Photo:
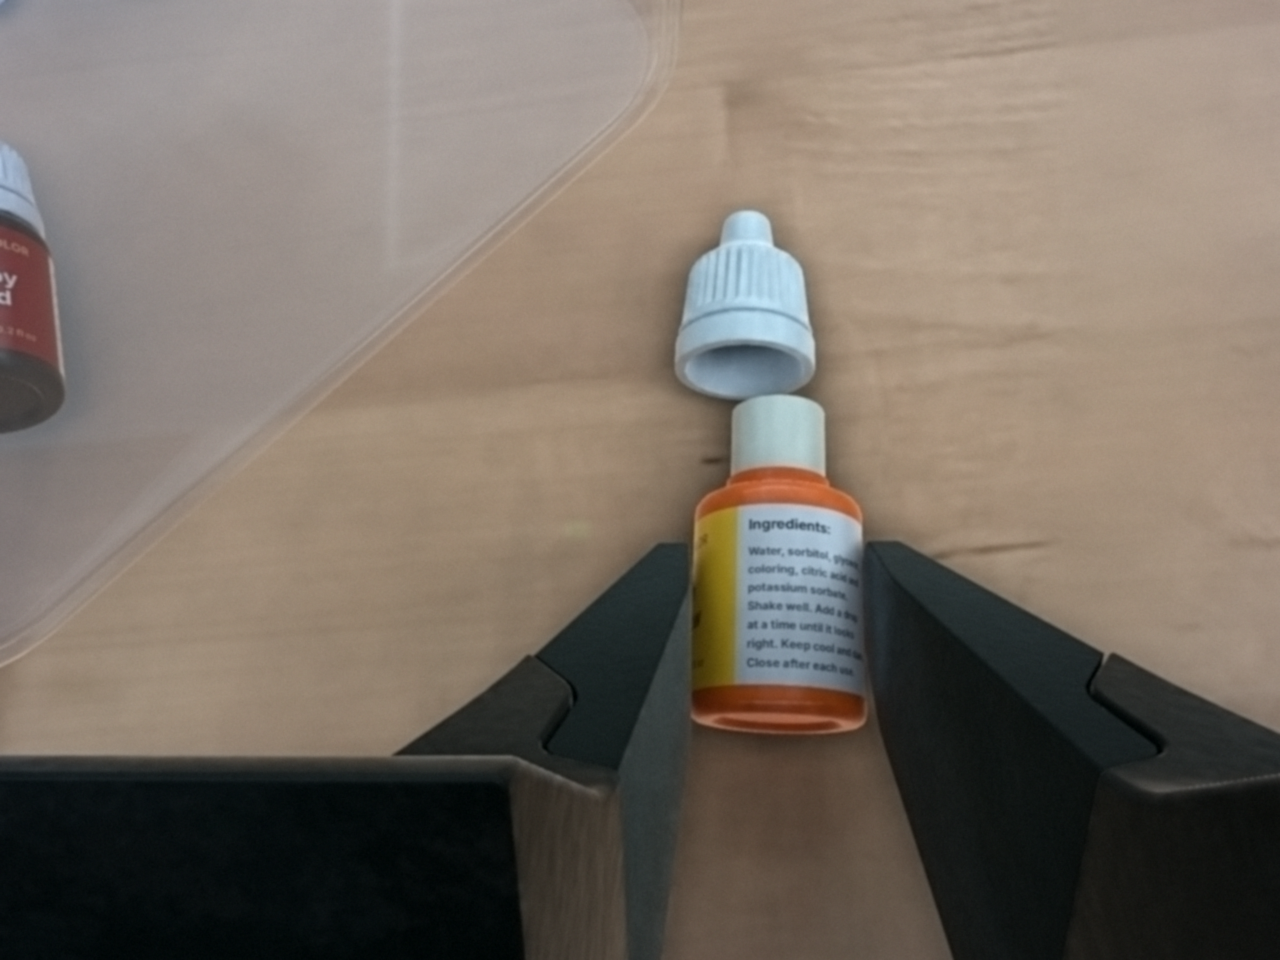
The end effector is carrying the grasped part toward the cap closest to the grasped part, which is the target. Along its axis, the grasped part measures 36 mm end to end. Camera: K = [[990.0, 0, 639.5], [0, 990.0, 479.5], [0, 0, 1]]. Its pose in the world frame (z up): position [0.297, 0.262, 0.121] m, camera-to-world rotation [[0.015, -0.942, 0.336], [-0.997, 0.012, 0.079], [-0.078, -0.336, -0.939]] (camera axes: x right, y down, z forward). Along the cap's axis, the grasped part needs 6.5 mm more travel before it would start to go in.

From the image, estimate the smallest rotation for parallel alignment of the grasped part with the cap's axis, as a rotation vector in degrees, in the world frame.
[0, -1, 0]
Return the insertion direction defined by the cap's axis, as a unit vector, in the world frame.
[1.00, -0.04, 0.00]
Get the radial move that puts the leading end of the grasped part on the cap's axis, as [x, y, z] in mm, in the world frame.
[0.1, 4.0, -1.9]
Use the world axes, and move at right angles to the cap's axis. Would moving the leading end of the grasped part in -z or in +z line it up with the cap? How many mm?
1.9 mm -z
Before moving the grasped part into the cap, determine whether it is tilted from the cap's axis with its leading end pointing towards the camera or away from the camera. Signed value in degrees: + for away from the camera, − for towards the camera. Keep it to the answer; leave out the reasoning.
1
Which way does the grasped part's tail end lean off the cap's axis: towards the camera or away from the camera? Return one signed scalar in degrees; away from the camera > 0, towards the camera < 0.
-1
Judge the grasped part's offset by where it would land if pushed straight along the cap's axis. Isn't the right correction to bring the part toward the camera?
No
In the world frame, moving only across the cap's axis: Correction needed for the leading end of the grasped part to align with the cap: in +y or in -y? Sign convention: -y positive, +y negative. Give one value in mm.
-4.0
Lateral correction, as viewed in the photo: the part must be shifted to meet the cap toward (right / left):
Left
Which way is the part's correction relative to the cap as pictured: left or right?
Left
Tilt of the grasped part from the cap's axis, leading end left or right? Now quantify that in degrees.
0°
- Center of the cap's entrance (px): [744, 371]
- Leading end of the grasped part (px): [777, 414]
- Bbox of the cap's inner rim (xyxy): [685, 344, 803, 395]
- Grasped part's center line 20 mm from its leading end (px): [777, 577]
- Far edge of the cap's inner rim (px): [744, 396]
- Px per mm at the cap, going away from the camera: 3.6
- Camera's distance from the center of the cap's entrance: 12.3 cm
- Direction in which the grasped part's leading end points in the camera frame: [0.05, -0.94, 0.35]
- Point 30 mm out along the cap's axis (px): [740, 611]
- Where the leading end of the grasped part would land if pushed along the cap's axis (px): [778, 365]
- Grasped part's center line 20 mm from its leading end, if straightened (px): [777, 578]
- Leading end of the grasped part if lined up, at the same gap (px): [743, 420]
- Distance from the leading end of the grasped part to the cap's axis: 4.5 mm
